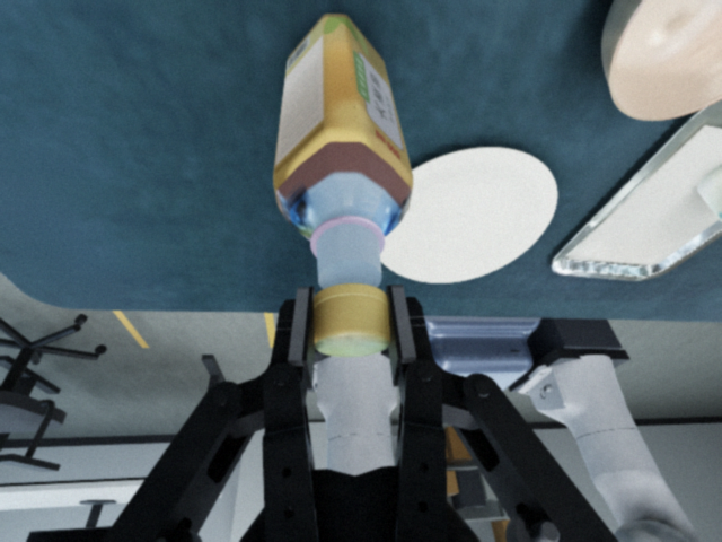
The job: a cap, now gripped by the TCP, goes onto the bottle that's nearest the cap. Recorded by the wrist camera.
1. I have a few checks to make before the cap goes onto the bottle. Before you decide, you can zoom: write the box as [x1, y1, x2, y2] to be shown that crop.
[280, 240, 410, 370]
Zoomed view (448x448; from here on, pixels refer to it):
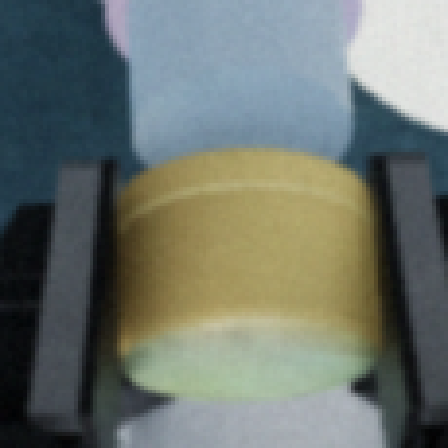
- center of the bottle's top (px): [242, 135]
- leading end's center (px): [243, 205]
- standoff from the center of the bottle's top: 4 mm
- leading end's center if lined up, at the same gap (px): [244, 163]
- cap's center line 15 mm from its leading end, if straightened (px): [249, 311]
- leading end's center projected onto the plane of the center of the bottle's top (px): [242, 178]
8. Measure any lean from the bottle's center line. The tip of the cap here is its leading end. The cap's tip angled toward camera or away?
toward
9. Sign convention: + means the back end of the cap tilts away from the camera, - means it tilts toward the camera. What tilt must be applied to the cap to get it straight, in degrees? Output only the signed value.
-8
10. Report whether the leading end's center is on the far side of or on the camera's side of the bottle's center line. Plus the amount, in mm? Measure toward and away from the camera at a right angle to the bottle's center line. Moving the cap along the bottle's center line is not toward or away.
9 mm to the far side
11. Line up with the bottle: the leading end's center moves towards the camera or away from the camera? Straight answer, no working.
towards
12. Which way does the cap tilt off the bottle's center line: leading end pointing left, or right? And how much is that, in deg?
1° right
